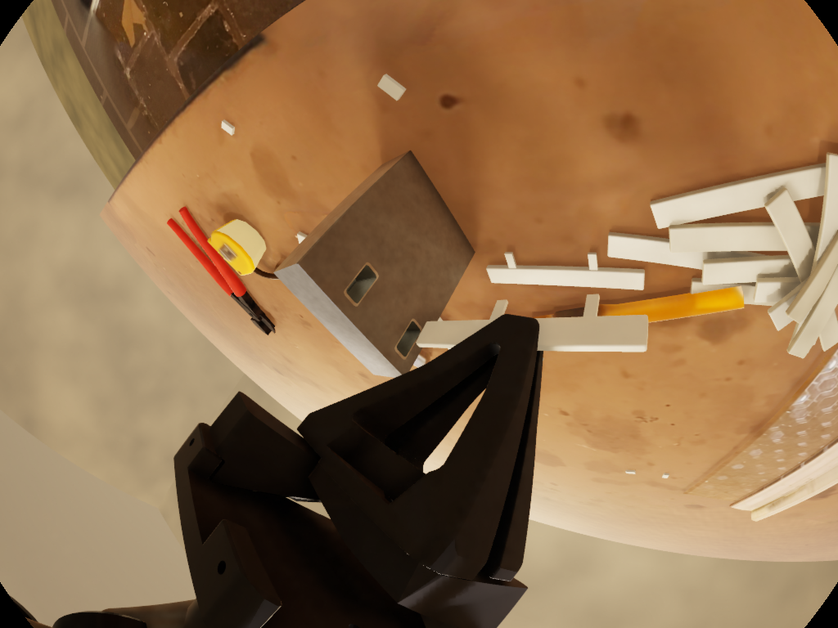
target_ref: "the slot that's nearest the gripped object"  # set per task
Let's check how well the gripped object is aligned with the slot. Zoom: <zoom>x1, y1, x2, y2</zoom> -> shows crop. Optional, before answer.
<zoom>380, 290, 490, 400</zoom>
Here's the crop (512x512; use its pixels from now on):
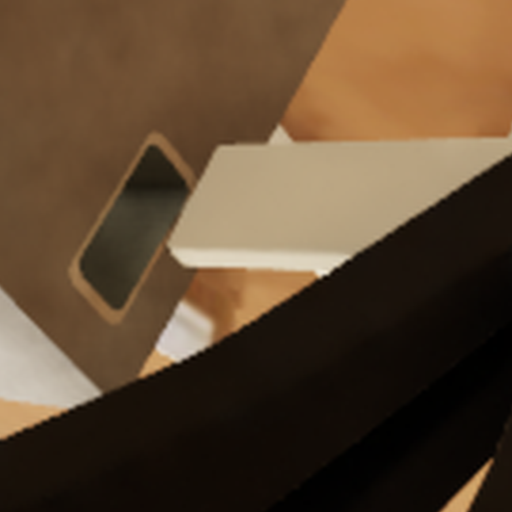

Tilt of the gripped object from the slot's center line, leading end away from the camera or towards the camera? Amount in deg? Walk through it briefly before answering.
If it were straight, the gripped object would be seen about 47° from end-on
It's seen about 48° from end-on
Its back end leans 48 - 47 = 1° away from the camera, so its leading end points towards the camera
=> Towards, 1°

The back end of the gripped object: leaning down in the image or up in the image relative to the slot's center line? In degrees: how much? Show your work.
Leading end at (199, 204)
20 mm back along its center line: (384, 205)
If it were straight, that would be at (381, 203)
The difference has a component of 1.6 px down in the image
At about 12.54 px/mm, that's 1.6 / 12.54 = 0.1 mm
Its back end leans asin(0.1 / 20) = 0° that way
=> 0°

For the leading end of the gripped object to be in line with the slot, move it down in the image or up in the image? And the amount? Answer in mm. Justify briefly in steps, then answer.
Leading end at (199, 204), slot at (135, 226)
Gap along the axis ≈ 8.3 mm
Pushed straight in, it lands at (133, 204)
Its miss has a component of 22.3 px up in the image
Scale that way ≈ 10.93 px/mm
Offset = 22.3 / 10.93 = 2.0 mm
=> Down, 2.0 mm
